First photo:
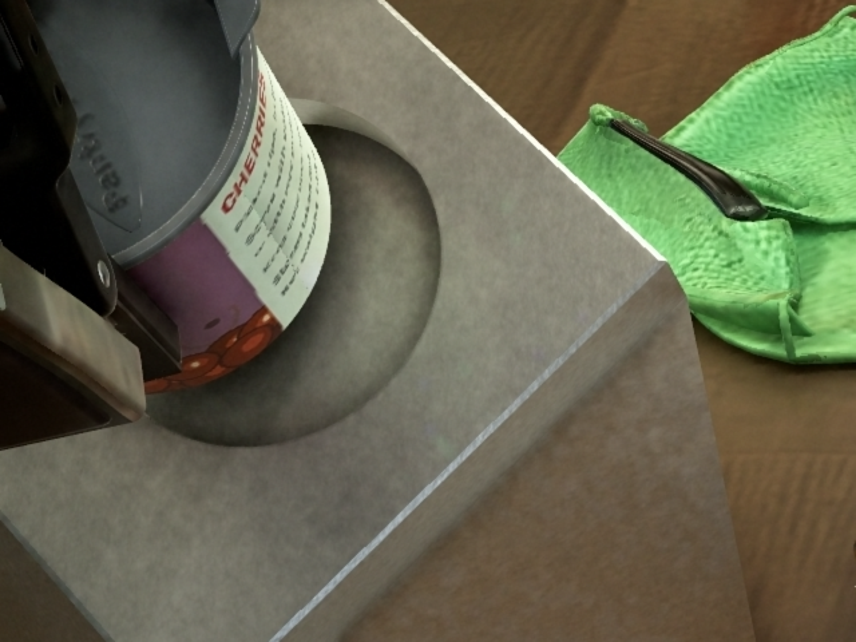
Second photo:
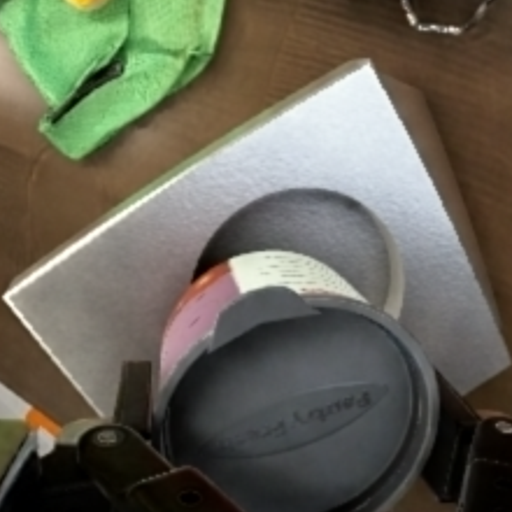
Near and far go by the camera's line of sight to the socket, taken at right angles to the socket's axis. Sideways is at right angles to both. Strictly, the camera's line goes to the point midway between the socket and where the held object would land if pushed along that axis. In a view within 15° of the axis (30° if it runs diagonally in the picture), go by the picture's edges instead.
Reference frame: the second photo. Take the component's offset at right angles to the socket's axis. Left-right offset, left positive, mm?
16 mm

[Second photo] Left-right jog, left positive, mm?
-16 mm

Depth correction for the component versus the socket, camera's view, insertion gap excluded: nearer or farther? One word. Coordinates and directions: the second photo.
nearer

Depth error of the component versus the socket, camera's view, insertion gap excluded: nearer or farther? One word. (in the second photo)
farther

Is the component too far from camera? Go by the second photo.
Yes
